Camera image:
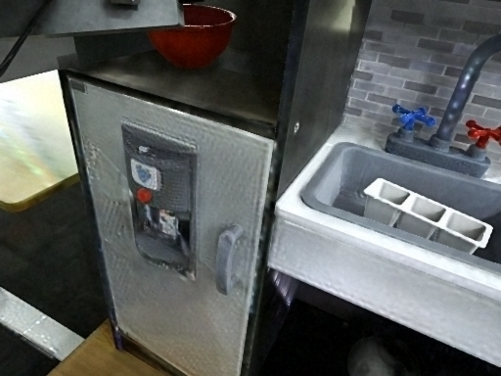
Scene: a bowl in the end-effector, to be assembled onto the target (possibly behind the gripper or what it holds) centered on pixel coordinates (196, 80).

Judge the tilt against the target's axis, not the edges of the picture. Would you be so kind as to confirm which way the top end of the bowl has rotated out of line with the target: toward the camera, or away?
Toward
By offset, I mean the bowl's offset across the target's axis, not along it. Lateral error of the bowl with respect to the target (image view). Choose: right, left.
Left
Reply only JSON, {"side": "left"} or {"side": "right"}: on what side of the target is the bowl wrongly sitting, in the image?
{"side": "left"}
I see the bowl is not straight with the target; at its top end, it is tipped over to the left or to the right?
It is tipped to the left.
